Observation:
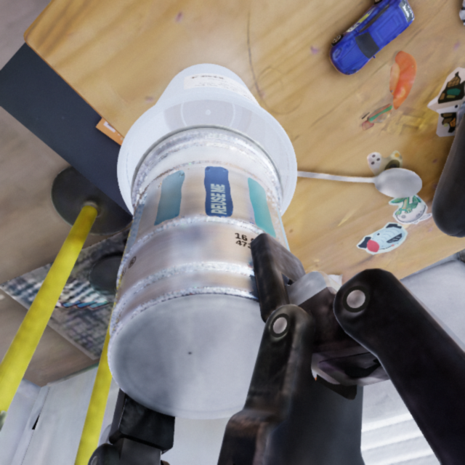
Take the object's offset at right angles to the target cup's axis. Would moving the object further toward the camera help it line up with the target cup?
Yes
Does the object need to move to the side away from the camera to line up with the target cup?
No
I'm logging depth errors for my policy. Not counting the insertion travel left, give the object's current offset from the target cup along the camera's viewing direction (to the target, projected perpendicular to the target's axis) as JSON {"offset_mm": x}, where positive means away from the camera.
{"offset_mm": 4.4}
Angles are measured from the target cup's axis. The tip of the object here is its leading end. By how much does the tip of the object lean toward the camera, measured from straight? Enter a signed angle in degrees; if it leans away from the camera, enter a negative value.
-6°
